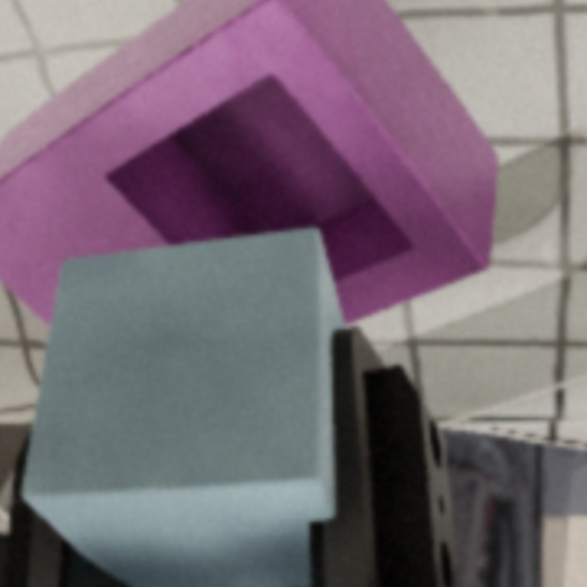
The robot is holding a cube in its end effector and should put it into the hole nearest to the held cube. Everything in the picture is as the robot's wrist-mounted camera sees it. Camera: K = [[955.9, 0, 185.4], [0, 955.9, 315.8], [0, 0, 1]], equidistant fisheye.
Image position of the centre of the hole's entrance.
(256,210)
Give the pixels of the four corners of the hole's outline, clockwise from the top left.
(103,176), (272,72), (415,247), (242,321)
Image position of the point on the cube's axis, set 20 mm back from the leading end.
(211,441)
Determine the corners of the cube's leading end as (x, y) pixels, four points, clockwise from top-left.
(60,258), (318,224), (357,369), (142,388)
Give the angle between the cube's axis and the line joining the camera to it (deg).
55
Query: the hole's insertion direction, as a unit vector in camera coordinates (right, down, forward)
[0.29, -0.69, 0.67]
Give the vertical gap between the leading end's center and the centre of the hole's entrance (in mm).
23.0
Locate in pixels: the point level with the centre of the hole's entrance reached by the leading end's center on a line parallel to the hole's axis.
(257,218)
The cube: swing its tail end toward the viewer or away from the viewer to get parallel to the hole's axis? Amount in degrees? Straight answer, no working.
7 degrees toward
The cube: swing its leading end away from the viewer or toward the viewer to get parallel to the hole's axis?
Away
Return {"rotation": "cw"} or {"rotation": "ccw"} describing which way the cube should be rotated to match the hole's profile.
{"rotation": "ccw"}
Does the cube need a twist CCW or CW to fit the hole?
It needs a 28° twist CCW.
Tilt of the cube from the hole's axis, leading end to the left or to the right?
Left
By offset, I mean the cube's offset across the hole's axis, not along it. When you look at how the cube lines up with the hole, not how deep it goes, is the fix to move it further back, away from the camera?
No
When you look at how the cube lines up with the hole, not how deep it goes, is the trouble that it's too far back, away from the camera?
Yes
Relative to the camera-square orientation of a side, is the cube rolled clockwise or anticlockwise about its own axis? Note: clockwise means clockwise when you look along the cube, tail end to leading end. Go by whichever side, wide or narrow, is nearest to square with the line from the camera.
Anticlockwise
